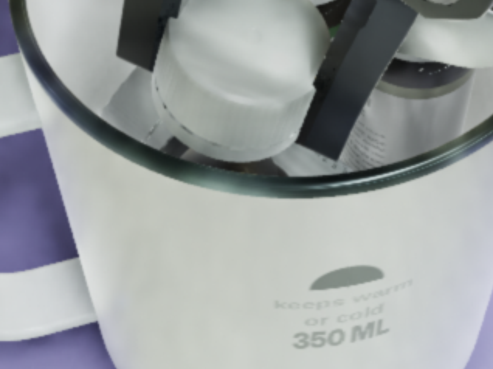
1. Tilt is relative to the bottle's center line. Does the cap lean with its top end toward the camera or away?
toward

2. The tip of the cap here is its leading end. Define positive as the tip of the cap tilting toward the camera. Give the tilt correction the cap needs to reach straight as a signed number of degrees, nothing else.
6

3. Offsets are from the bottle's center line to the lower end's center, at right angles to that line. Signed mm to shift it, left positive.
2 mm

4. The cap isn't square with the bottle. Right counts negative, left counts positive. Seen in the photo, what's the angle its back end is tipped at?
-13°

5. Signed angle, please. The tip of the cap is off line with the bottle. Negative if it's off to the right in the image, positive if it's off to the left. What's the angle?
13°
